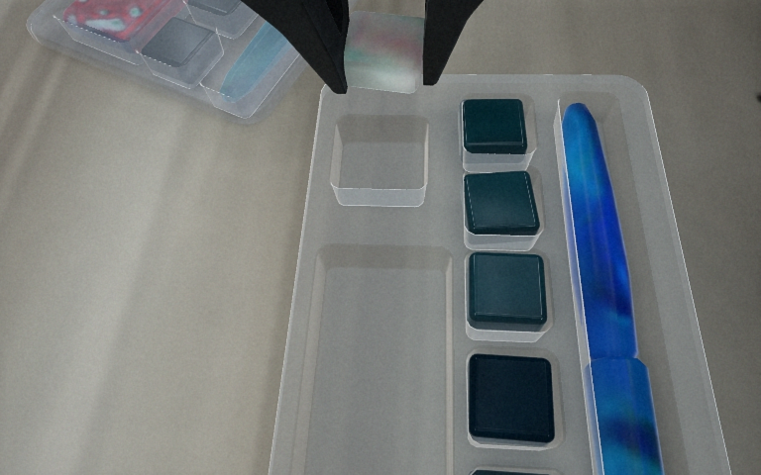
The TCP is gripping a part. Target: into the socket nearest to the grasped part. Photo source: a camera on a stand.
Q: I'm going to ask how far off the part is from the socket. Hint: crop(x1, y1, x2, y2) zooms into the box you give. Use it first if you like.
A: crop(230, 0, 500, 270)
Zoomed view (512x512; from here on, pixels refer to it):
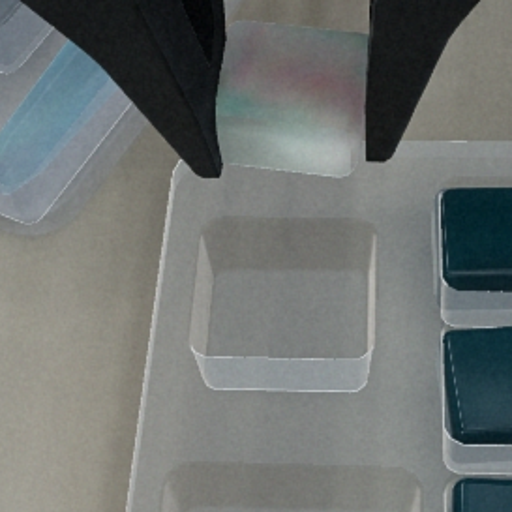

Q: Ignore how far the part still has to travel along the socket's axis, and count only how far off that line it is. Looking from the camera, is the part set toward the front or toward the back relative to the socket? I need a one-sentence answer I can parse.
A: It is set toward the back.

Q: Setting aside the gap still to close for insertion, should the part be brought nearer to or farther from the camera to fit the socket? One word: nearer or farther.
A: nearer

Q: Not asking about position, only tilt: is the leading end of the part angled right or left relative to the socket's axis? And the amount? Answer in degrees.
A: Right, 0.4°

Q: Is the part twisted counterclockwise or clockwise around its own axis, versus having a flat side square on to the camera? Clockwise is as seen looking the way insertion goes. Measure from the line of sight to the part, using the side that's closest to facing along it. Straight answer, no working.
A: Clockwise

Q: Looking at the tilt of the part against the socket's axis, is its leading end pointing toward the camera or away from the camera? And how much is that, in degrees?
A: Toward, 0.8°

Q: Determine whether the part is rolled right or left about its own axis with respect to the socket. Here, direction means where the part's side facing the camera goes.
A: Left

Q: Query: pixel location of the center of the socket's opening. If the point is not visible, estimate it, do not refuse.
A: [284, 285]

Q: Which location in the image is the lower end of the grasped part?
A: [291, 126]

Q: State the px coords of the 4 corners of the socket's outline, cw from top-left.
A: [201, 217], [377, 219], [374, 358], [185, 354]

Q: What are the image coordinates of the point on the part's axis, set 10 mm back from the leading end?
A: [287, 67]

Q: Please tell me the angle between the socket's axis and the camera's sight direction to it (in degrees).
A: 36.9°

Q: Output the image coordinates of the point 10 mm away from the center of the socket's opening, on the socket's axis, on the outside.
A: [280, 245]

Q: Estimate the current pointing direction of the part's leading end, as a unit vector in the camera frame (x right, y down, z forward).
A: [0.06, 0.48, 0.88]

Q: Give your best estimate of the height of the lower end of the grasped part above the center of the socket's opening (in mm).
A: 30.1 mm

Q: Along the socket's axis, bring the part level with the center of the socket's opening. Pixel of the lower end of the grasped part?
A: [300, 263]

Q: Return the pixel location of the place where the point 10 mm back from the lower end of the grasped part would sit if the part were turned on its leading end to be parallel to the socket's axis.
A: [288, 68]
